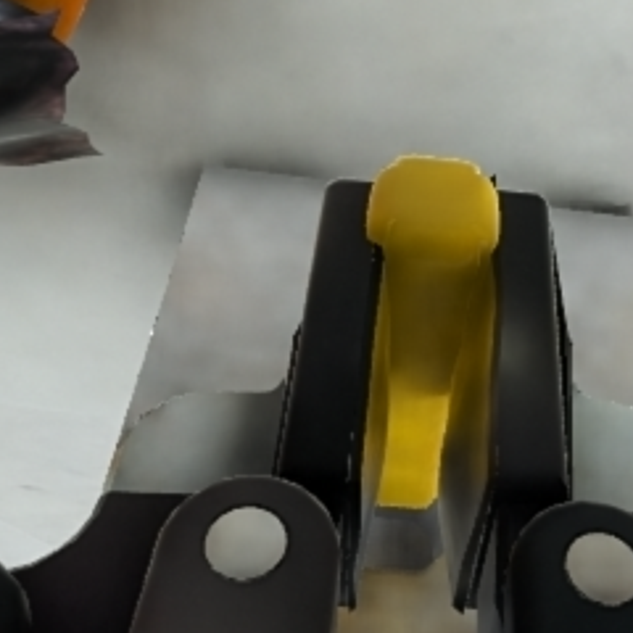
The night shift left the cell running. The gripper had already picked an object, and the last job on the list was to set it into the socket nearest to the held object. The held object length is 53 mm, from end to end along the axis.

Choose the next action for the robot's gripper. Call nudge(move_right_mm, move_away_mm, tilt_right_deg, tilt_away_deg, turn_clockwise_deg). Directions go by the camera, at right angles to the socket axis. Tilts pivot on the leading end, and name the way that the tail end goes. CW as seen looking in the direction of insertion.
nudge(0.3, -5.6, 2, 0, 0)
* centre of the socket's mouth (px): (394, 515)
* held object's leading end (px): (401, 469)
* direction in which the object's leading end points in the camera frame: [-0.11, 0.64, 0.76]
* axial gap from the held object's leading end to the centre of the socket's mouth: 3 mm
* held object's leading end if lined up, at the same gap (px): (396, 506)
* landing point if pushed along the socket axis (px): (399, 479)
